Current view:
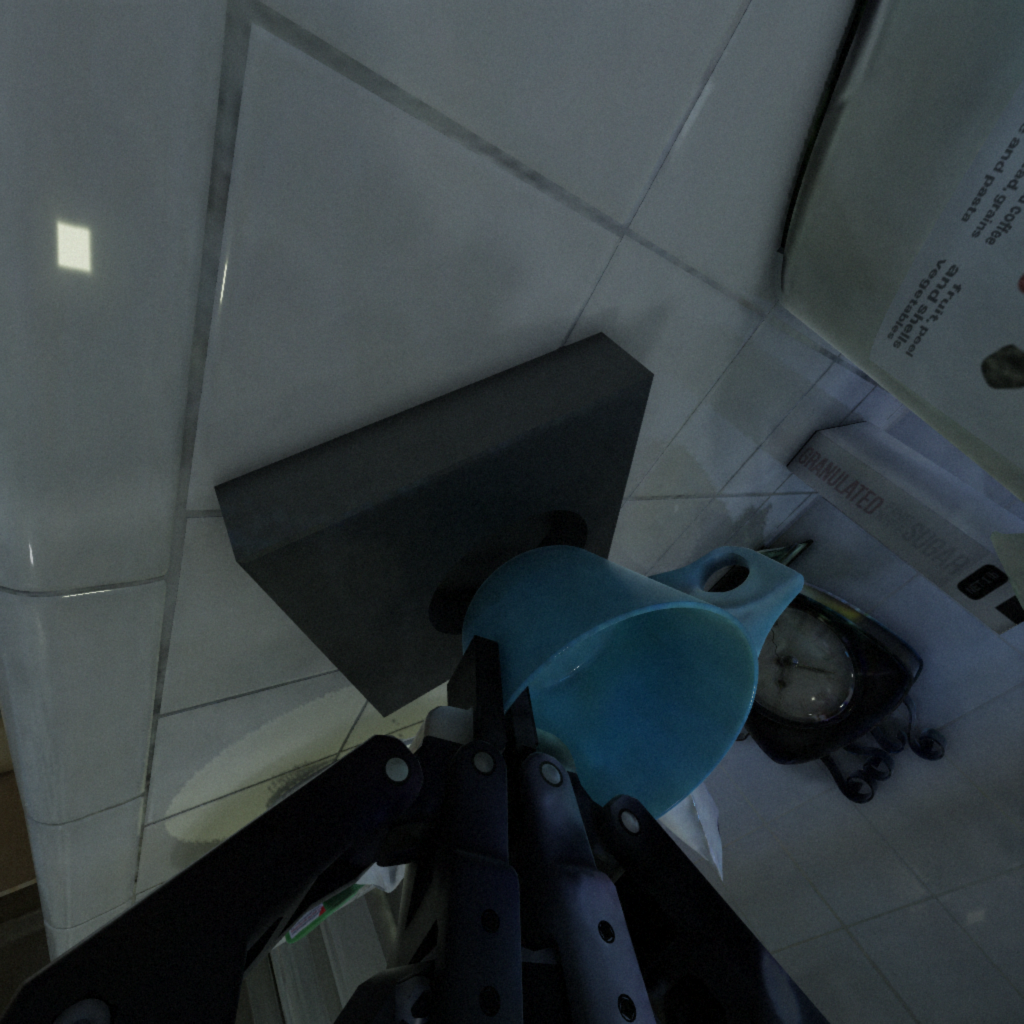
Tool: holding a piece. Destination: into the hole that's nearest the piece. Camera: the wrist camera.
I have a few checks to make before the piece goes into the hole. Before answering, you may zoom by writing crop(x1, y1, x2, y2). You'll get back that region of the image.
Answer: crop(420, 420, 770, 770)
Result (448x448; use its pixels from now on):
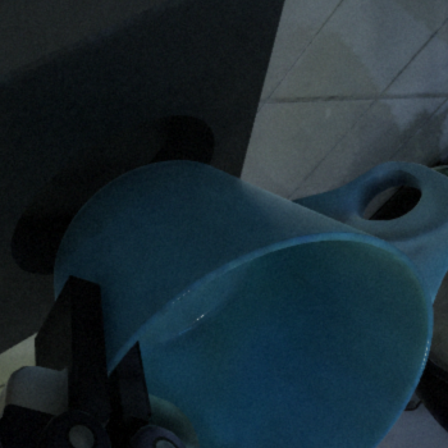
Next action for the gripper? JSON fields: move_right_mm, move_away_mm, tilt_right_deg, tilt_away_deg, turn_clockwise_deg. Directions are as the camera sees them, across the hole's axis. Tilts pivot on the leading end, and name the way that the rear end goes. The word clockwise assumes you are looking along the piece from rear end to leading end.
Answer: {"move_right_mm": -0.1, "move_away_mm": -4.2, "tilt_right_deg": -1, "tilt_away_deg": 26, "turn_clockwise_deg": 0}
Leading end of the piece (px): (153, 250)
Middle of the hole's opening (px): (118, 200)
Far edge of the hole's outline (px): (143, 236)
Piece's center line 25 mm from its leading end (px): (188, 301)
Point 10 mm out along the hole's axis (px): (134, 223)
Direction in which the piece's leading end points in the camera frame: [-0.36, -0.40, 0.84]
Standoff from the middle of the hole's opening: 19.5 mm
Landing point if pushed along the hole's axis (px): (121, 204)
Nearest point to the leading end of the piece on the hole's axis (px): (150, 247)
